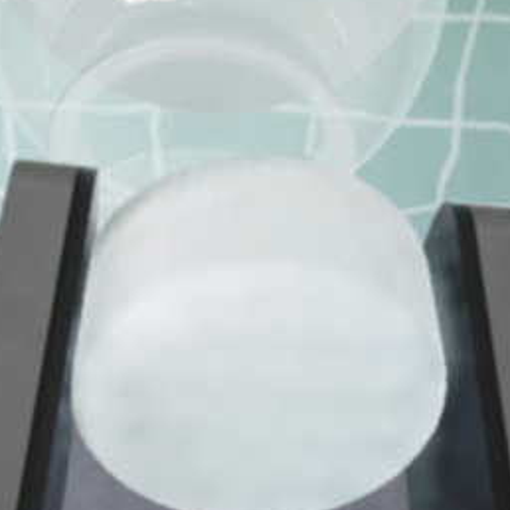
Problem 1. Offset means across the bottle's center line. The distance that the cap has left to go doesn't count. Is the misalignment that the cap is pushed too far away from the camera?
No

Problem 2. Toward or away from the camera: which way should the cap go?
Away from the camera

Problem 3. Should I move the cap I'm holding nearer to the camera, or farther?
I should move it farther.

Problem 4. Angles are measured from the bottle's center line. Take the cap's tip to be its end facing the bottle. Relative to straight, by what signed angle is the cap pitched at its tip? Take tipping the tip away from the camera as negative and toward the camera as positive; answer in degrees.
-4.2°

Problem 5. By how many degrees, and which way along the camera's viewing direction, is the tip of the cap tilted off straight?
4.2° away from the camera

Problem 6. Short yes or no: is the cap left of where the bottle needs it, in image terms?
No

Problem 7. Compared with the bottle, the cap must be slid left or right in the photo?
Left

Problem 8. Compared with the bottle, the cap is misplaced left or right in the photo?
Right
